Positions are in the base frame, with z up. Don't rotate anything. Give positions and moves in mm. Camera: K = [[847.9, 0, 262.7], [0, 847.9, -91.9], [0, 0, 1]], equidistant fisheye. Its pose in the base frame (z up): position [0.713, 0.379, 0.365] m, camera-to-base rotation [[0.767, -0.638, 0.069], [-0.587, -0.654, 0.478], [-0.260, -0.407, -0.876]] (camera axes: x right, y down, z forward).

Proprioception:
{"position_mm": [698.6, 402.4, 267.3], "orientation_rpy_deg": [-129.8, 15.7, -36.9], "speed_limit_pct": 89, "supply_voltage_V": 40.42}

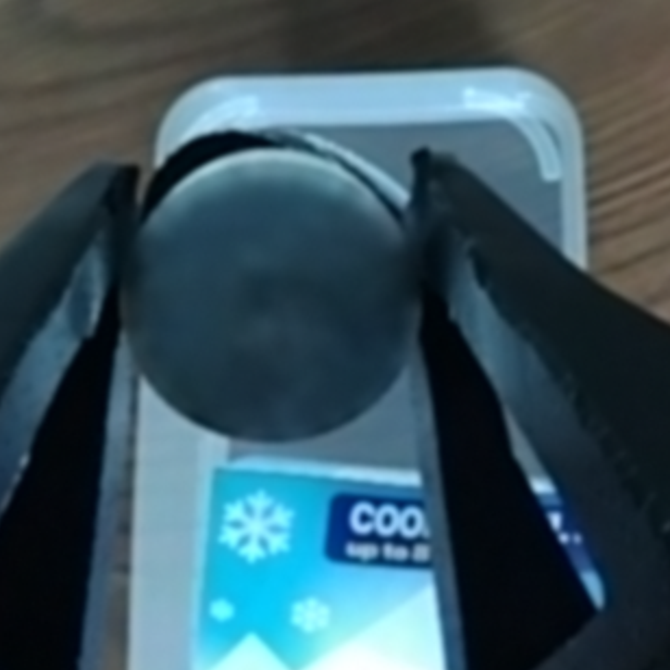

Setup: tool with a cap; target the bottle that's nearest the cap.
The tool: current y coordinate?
402.4 mm
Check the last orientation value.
[-129.8, 15.7, -36.9]
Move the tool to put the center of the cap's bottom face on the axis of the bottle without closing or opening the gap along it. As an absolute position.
[696.6, 413.4, 267.3]
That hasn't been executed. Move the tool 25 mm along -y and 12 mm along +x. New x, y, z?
[710.6, 377.4, 267.3]
